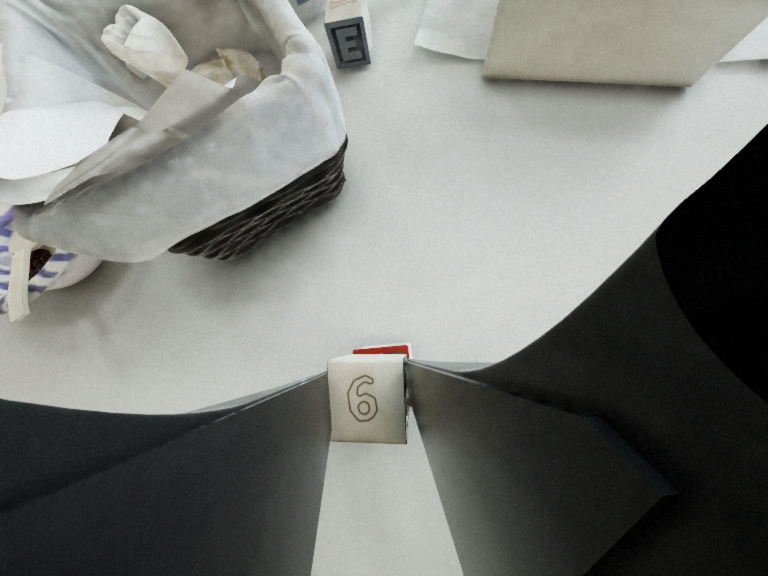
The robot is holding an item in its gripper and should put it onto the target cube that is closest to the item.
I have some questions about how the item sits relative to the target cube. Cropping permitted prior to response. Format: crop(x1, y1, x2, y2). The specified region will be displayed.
crop(320, 330, 450, 460)
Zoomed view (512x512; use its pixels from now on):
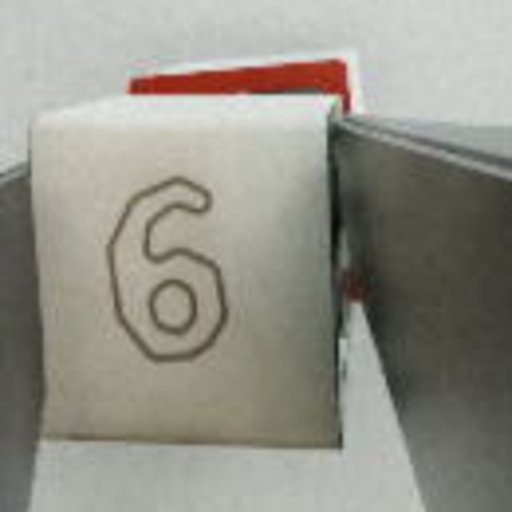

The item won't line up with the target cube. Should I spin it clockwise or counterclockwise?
Spin it 4° counterclockwise.

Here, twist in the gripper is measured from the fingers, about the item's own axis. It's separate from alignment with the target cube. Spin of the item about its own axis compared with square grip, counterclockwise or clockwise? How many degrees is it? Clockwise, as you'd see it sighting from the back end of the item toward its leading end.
7 deg clockwise

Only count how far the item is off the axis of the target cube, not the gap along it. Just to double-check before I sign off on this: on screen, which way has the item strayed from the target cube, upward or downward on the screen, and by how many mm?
Downward, 3 mm

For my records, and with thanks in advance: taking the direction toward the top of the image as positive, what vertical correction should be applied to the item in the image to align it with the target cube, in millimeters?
+3 mm

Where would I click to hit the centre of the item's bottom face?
(229, 214)

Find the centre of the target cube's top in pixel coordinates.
(244, 185)

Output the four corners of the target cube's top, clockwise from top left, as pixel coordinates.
(125, 77), (347, 56), (374, 302), (140, 315)

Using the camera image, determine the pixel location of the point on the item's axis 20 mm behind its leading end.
(197, 253)

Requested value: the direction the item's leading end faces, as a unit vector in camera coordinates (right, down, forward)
[0.14, 0.19, 0.97]

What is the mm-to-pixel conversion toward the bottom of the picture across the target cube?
8.1

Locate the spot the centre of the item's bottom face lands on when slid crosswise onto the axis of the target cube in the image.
(242, 187)
